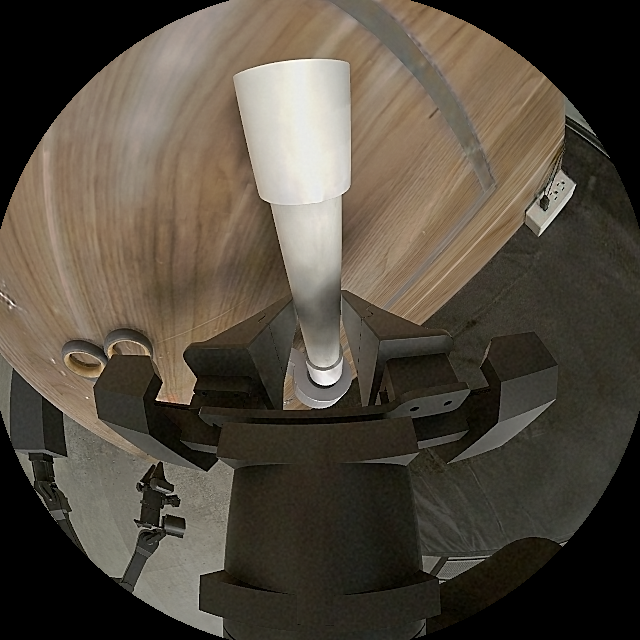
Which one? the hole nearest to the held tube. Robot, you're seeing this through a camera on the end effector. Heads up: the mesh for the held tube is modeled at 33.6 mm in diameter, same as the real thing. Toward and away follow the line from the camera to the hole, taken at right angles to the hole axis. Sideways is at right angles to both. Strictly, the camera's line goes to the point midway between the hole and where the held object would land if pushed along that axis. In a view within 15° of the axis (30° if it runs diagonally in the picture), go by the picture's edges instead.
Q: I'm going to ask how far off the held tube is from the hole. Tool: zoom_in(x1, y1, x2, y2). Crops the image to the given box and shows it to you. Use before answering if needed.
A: zoom_in(270, 280, 400, 410)
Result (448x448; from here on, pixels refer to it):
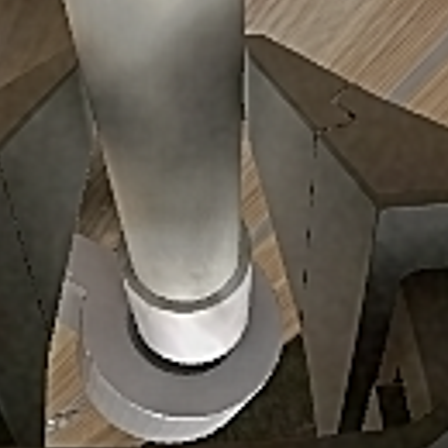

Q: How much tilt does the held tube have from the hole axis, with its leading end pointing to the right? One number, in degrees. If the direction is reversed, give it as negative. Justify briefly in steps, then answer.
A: Leading end at (191, 310)
50 mm back along its center line: (183, 239)
If it were straight, that would be at (225, 241)
The difference has a component of 38.1 px to the left
At about 4.12 px/mm, that's 38.1 / 4.12 = 9.2 mm
Its rear end leans asin(9.2 / 50) = 11° that way, so its leading end points to the right
Final answer: +11

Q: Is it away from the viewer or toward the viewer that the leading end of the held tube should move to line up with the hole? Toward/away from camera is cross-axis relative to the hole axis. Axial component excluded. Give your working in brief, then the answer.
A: Leading end at (191, 310), hole at (183, 319)
Gap along the axis ≈ 3.5 mm
Pushed straight in, it lands at (189, 313)
Its miss has a component of 7.9 px away from the viewer
Scale that way ≈ 3.07 px/mm
Offset = 7.9 / 3.07 = 2.6 mm
Final answer: toward
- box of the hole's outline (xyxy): [126, 266, 240, 375]
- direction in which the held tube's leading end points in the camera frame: [0.06, 0.54, 0.84]
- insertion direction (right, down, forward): [-0.14, 0.53, 0.84]
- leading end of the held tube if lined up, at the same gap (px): (185, 316)
